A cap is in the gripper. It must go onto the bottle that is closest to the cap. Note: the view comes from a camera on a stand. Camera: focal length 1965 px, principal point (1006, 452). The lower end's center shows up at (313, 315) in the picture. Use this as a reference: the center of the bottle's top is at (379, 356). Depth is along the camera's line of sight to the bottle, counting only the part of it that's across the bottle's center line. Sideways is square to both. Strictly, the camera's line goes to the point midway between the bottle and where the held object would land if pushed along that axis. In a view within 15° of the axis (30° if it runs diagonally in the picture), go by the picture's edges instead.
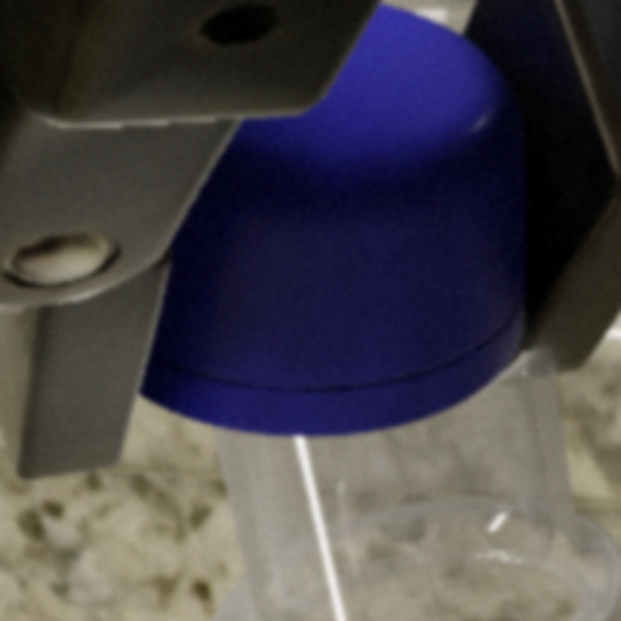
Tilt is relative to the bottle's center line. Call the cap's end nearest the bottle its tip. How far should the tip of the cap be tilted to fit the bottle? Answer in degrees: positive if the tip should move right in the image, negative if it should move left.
+8°
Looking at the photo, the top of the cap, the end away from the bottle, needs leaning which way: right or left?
left
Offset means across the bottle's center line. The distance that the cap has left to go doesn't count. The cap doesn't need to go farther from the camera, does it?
Yes, it does.
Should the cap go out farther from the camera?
Yes
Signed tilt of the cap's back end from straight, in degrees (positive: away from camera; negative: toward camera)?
-14°
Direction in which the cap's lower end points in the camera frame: [-0.18, 0.79, 0.59]
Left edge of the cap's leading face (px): (88, 325)
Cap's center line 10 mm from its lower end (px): (309, 196)
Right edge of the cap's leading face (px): (521, 305)
